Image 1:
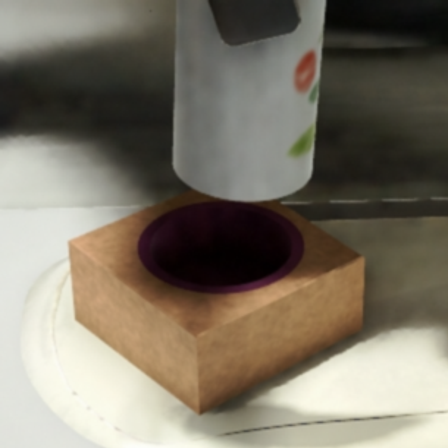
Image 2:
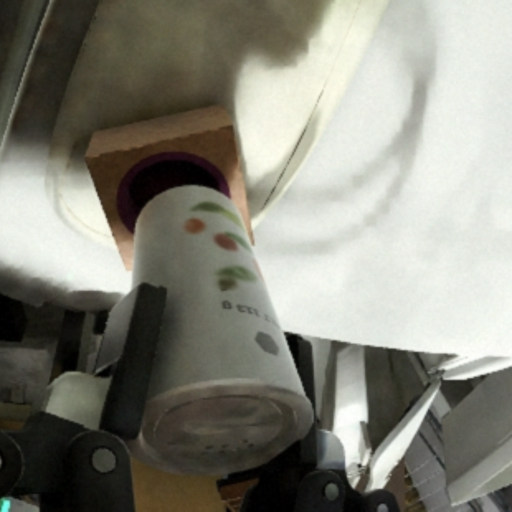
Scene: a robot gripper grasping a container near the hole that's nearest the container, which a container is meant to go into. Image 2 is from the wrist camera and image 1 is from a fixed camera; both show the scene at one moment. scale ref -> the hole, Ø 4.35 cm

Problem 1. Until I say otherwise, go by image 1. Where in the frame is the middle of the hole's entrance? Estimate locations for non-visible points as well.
(221, 245)
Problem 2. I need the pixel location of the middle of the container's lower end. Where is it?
(242, 165)
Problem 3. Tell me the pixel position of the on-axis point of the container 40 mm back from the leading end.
(249, 44)
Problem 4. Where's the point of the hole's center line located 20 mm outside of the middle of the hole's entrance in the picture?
(220, 191)
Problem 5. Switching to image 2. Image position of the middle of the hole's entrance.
(173, 203)
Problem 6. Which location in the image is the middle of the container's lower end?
(189, 233)
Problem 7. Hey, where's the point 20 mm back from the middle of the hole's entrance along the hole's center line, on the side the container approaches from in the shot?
(175, 229)
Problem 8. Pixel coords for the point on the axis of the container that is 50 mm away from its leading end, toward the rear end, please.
(202, 326)
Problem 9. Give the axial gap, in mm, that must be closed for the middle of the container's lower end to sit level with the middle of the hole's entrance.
30.4 mm
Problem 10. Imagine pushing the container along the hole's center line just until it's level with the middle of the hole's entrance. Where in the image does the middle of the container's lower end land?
(185, 193)
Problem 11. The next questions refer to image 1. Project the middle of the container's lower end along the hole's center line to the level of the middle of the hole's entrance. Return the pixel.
(244, 249)
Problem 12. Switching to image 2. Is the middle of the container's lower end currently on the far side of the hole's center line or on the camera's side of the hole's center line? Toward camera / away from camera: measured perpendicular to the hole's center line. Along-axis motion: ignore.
Camera's side
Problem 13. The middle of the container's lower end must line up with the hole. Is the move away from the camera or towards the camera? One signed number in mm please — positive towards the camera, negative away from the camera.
-4.9
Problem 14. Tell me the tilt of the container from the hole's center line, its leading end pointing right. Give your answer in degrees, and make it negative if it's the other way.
-1
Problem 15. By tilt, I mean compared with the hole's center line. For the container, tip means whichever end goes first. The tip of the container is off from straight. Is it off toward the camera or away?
away
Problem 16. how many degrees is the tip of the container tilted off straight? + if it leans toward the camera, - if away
-3°
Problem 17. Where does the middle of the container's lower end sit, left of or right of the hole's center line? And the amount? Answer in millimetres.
Right, 5.4 mm
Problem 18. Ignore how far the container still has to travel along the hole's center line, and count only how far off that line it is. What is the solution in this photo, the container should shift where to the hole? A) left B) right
A
